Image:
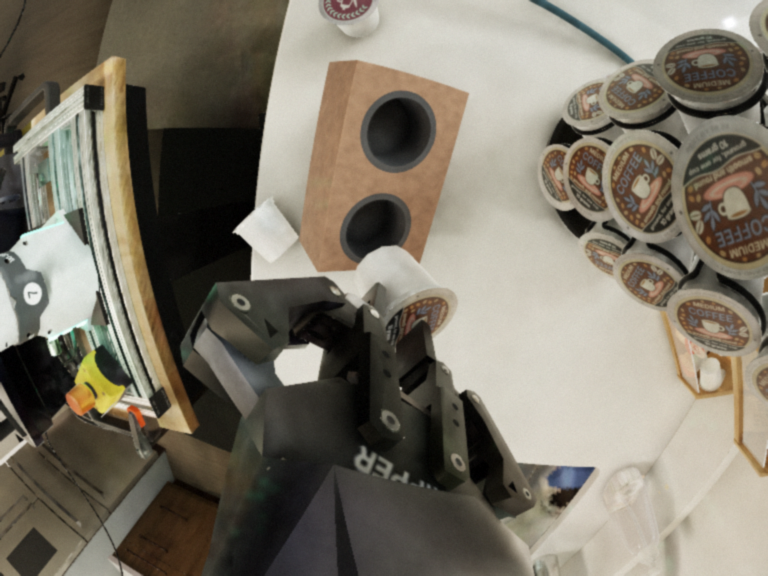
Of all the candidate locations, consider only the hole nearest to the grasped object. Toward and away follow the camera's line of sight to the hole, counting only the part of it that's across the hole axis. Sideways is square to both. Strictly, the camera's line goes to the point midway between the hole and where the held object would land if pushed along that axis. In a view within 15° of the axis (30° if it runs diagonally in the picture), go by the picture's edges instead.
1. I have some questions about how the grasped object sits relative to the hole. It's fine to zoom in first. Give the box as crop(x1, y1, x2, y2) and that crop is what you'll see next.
crop(230, 160, 430, 360)
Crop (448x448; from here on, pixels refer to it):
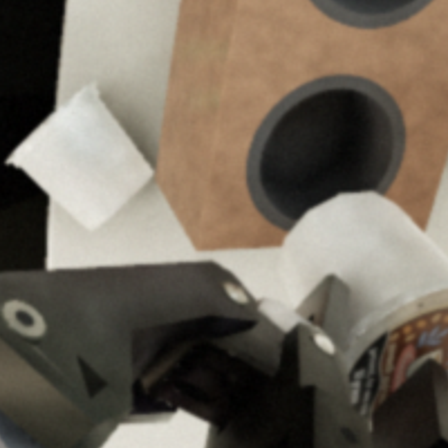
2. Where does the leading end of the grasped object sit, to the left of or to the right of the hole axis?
left
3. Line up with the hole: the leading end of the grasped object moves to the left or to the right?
right
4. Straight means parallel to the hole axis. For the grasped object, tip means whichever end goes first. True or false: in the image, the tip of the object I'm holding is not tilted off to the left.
True
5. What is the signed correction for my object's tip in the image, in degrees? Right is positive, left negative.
-6°
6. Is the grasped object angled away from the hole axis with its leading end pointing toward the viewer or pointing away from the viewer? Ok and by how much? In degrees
toward, 6 degrees
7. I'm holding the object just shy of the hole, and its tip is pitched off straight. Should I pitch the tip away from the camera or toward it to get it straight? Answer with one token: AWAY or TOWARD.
AWAY
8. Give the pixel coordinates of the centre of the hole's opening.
(329, 157)
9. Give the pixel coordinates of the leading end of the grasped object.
(340, 244)
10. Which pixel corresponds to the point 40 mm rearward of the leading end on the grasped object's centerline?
(409, 348)
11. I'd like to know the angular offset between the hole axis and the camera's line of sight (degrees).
37 degrees
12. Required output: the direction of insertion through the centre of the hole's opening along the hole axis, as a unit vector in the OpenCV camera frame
[-0.45, -0.54, 0.71]
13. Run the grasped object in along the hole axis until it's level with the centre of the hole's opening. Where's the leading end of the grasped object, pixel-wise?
(290, 187)
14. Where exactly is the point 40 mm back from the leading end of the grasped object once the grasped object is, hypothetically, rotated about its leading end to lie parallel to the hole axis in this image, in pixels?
(415, 329)
